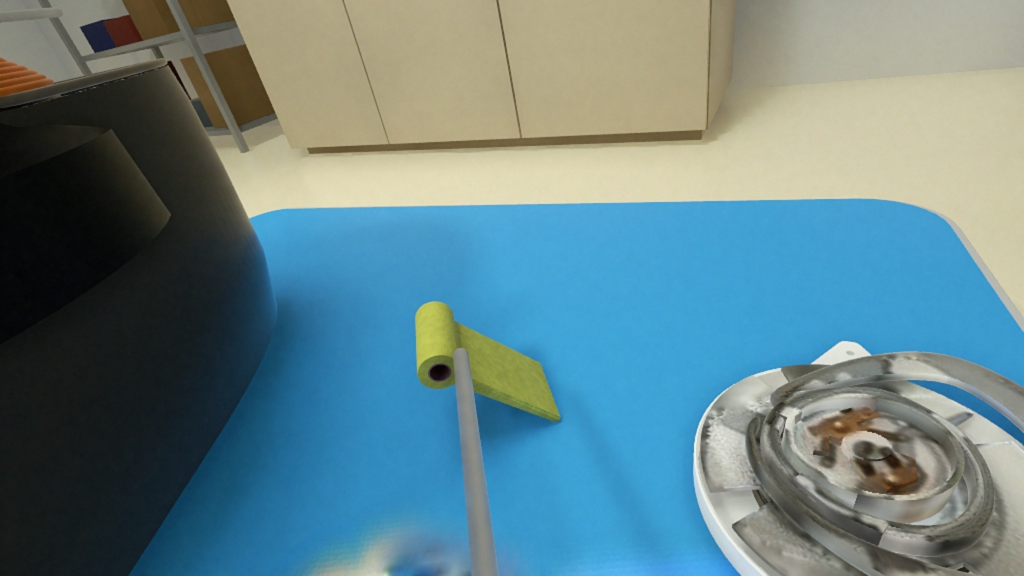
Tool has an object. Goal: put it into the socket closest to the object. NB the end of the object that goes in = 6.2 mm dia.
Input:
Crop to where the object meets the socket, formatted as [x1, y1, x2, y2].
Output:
[390, 320, 510, 440]
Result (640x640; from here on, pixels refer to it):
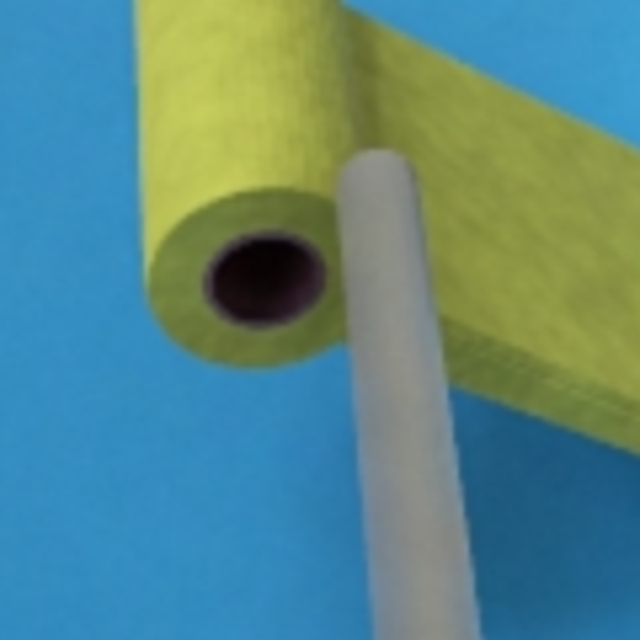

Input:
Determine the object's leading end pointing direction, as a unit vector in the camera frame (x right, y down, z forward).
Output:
[-0.16, -0.42, 0.89]

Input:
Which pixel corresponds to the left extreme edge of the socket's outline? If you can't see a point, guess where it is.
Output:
(210, 288)

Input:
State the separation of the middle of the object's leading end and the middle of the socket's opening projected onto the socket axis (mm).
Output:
1

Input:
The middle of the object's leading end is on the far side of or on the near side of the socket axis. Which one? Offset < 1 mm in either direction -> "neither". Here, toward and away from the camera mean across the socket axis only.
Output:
Near side

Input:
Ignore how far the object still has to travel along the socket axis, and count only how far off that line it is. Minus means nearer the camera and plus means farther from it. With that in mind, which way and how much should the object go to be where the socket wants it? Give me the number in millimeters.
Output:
+9 mm

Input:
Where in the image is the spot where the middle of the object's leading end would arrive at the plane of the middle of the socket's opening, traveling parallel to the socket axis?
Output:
(374, 169)

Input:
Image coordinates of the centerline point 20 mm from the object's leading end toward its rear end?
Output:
(395, 344)

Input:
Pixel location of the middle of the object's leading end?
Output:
(376, 181)

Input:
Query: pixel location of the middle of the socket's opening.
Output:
(265, 280)

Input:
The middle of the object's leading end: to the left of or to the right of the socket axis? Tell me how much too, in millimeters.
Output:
9 mm right
